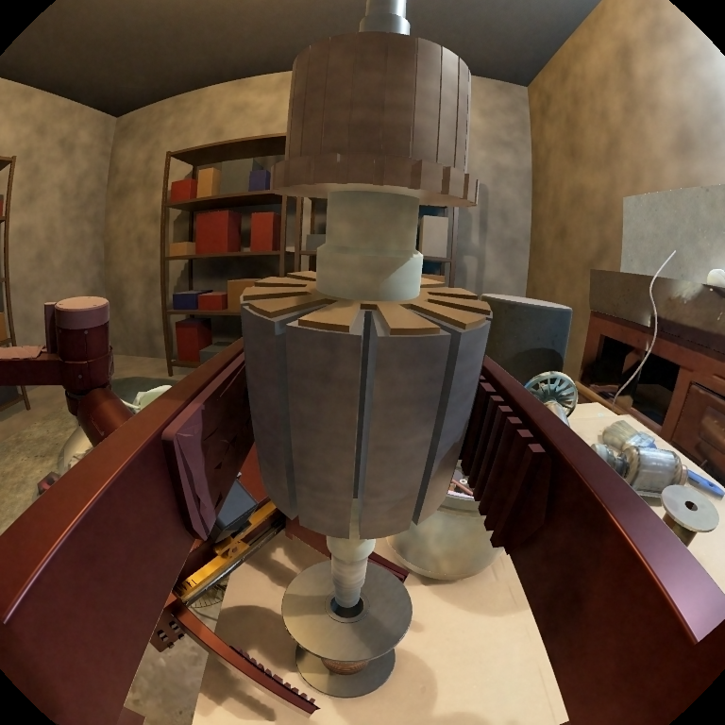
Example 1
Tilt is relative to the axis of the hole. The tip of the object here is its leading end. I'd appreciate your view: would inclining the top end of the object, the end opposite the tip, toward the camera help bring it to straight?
No

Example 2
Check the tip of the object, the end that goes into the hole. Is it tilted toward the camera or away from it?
Away from it
